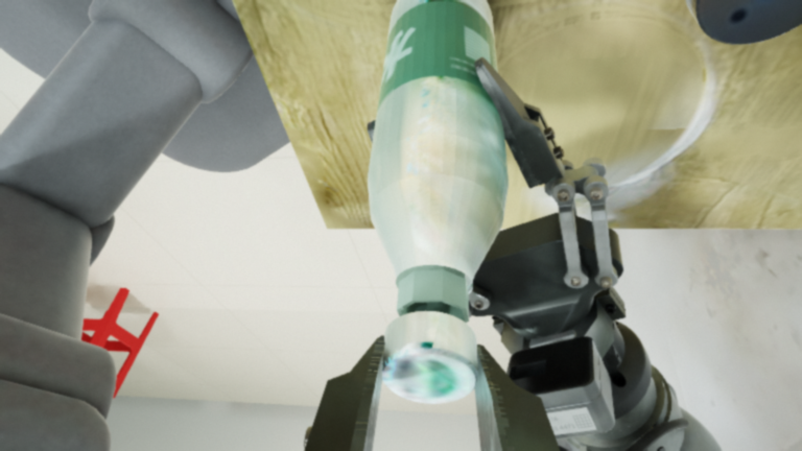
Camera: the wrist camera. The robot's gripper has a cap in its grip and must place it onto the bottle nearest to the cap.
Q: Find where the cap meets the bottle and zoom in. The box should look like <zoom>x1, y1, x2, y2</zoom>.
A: <zoom>340, 260, 490, 410</zoom>
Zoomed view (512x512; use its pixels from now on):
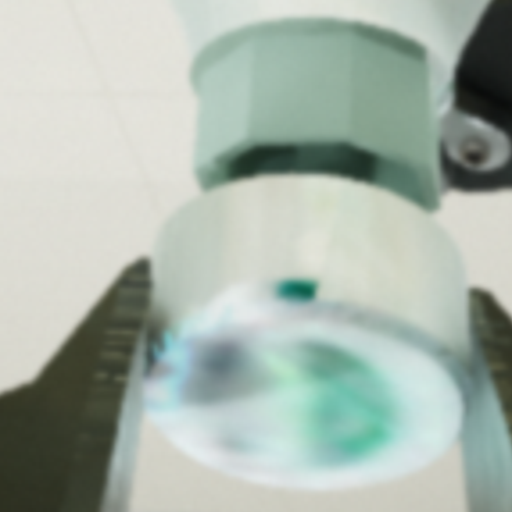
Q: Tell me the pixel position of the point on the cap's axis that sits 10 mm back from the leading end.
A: (303, 363)
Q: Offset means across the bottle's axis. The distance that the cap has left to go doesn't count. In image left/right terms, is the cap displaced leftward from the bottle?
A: Yes
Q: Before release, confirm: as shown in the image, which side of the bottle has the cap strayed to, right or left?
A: Left
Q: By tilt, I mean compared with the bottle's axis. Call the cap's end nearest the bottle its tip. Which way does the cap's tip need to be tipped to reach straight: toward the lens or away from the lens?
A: Toward the lens, by 13°.
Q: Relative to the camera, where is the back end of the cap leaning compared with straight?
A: Toward the camera
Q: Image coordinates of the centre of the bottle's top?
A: (317, 190)
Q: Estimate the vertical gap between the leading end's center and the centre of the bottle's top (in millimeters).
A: 9
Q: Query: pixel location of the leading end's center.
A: (307, 270)
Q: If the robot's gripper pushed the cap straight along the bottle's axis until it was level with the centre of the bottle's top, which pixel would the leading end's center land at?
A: (311, 182)
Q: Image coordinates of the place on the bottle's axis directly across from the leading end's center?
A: (313, 278)
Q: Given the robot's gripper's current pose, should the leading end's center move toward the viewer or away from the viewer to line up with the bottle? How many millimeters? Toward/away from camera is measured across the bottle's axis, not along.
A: 2 mm away
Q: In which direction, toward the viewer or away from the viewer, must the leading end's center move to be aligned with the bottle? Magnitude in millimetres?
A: 2 mm away
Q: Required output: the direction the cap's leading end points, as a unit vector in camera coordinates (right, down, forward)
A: [0.08, -0.65, 0.76]
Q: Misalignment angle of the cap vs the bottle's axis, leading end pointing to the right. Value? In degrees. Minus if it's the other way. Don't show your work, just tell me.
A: 0
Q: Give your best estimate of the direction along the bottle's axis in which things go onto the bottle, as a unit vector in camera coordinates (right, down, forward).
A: [0.08, -0.80, 0.59]
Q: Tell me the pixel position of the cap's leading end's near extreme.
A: (311, 168)
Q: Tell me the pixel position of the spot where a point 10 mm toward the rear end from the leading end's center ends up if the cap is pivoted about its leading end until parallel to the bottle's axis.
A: (302, 374)
